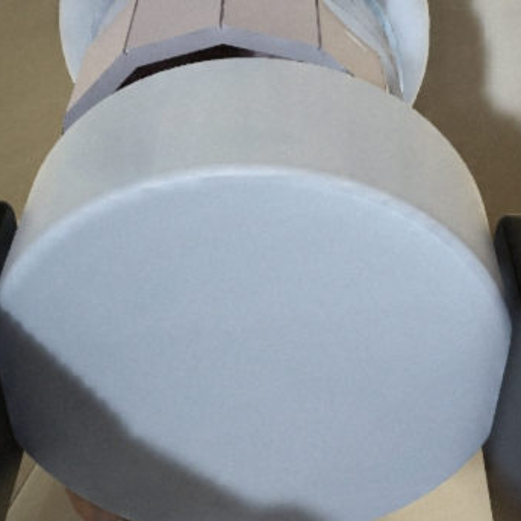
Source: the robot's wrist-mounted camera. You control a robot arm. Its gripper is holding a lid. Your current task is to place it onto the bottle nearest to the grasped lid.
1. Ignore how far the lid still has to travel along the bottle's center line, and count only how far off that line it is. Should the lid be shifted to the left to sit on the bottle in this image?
Yes

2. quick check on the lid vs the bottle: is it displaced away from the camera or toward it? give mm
toward the camera, 1.6 mm

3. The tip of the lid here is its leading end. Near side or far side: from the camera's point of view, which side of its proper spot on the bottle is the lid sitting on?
Near side
